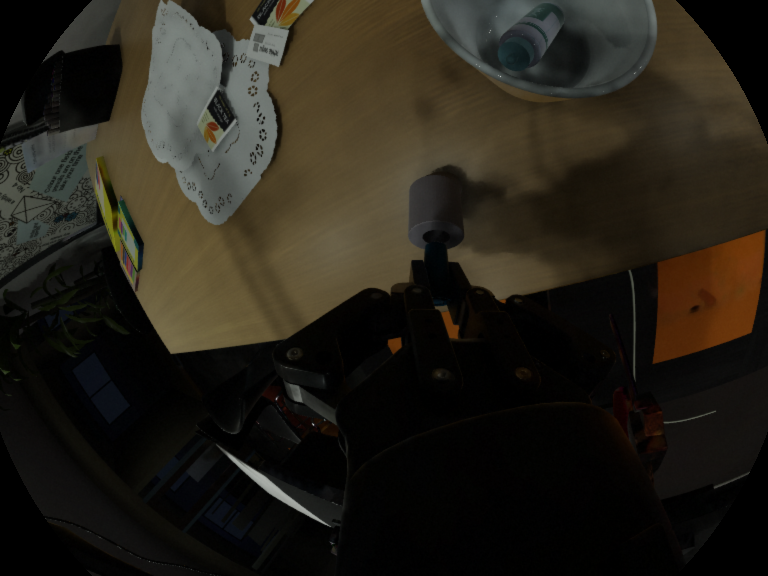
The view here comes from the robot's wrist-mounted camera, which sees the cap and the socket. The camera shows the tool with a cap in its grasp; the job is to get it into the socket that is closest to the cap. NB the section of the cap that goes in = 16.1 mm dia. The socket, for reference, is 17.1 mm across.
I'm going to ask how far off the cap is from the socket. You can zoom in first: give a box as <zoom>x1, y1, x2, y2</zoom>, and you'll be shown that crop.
<zoom>400, 200, 520, 320</zoom>
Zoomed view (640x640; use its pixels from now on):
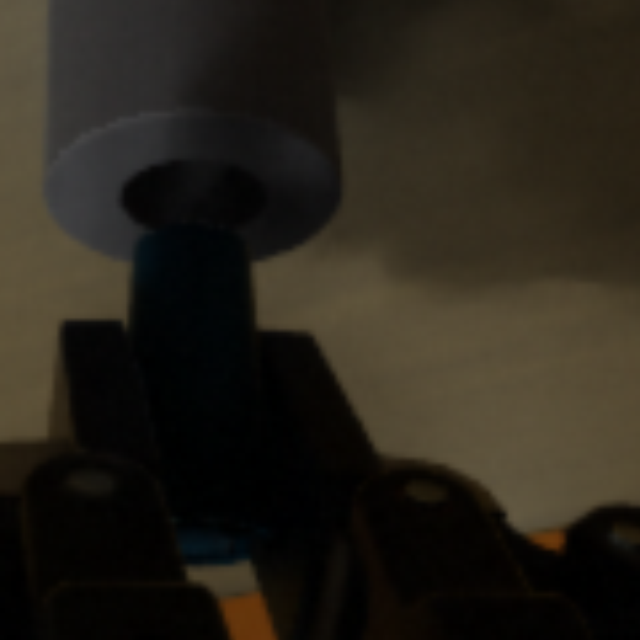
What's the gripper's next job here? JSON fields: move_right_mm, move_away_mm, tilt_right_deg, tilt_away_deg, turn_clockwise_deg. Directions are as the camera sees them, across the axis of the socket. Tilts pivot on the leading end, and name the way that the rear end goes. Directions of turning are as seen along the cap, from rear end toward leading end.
{"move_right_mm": 0.4, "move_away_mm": -2.0, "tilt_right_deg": 0, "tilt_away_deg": -1, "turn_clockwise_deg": 0}
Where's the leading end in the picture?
(191, 250)
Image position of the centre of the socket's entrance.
(193, 199)
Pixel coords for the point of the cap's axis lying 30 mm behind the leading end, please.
(192, 496)
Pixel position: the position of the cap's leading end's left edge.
(131, 250)
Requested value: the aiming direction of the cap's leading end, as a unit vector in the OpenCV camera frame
[0.07, -0.94, 0.34]
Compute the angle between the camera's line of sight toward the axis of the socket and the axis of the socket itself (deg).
59 degrees
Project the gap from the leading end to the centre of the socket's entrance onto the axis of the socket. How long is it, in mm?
6 mm
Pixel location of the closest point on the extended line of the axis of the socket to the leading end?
(194, 241)
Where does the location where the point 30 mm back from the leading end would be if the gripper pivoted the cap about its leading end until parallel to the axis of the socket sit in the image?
(194, 494)
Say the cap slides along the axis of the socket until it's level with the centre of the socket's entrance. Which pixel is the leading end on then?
(190, 207)
